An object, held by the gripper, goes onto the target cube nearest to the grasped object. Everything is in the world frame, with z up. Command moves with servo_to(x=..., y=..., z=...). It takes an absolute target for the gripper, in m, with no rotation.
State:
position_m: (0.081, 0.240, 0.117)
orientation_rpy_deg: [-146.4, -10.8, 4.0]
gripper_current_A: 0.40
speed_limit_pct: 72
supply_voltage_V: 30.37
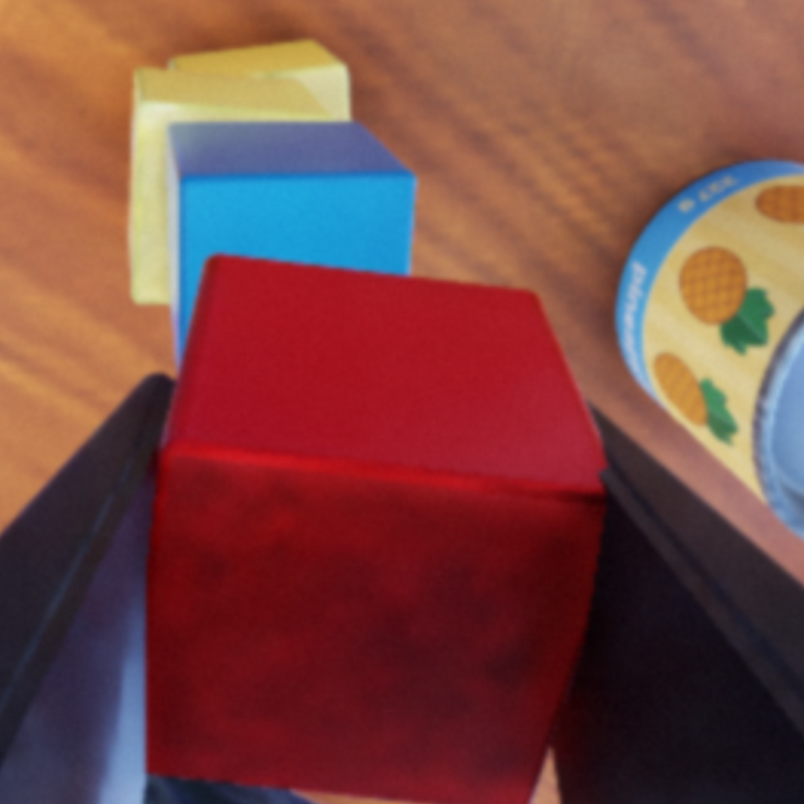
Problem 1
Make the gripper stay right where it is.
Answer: servo_to(x=0.081, y=0.240, z=0.117)
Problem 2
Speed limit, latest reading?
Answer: 72%
